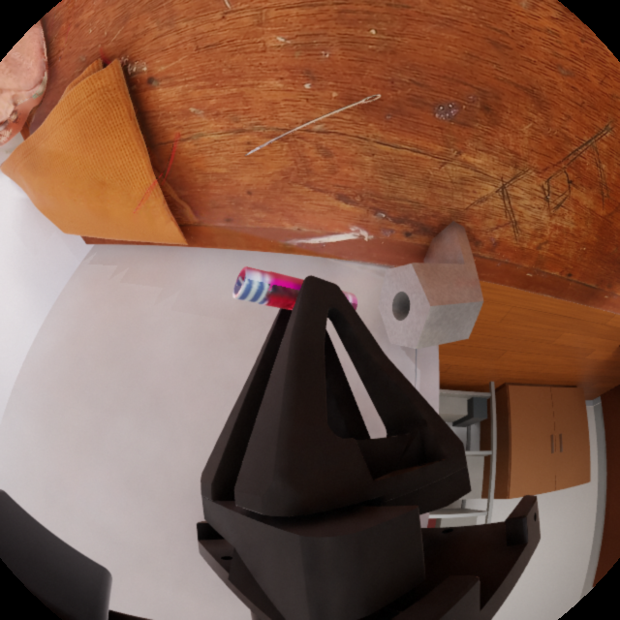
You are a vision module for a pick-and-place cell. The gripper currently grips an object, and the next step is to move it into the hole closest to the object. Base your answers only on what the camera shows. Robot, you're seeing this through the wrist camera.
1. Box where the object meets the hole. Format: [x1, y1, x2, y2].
[250, 210, 470, 430]
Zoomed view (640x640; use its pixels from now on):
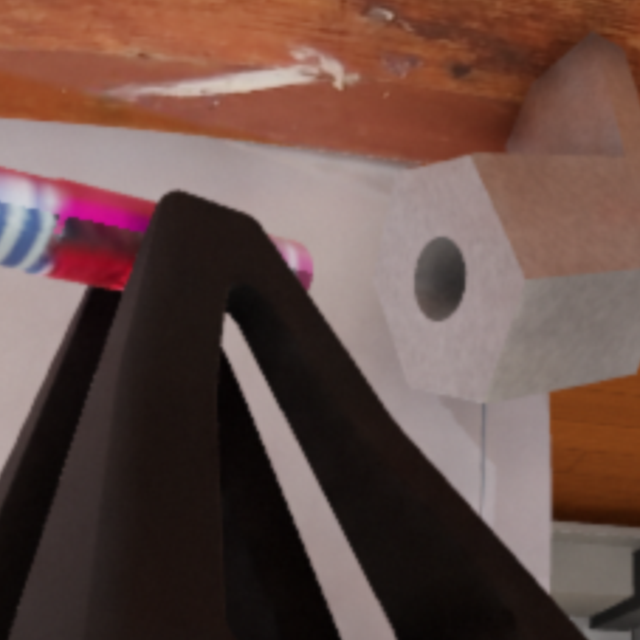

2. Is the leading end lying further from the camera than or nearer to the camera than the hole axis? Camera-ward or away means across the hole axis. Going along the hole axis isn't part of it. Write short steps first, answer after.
Leading end at [286, 278], hole at [438, 279]
Gap along the axis ≈ 29.8 mm
Pushed straight in, it lands at [447, 266]
Its miss has a component of 9.9 px nearer to the camera
Scale that way ≈ 3.39 px/mm
Offset = 9.9 / 3.39 = 2.9 mm
Final answer: nearer

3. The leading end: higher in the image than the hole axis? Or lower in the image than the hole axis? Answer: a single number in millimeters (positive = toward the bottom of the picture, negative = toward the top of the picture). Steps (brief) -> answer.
Leading end at [286, 278], hole at [438, 279]
Gap along the axis ≈ 29.8 mm
Pushed straight in, it lands at [447, 266]
Its miss has a component of 11.8 px toward the top of the picture
Scale that way ≈ 5.97 px/mm
Offset = 11.8 / 5.97 = 2.0 mm
Final answer: -2.0

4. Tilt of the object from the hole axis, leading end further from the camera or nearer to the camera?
further
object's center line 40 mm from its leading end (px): [43, 225]
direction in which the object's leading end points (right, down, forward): [0.82, 0.16, 0.55]
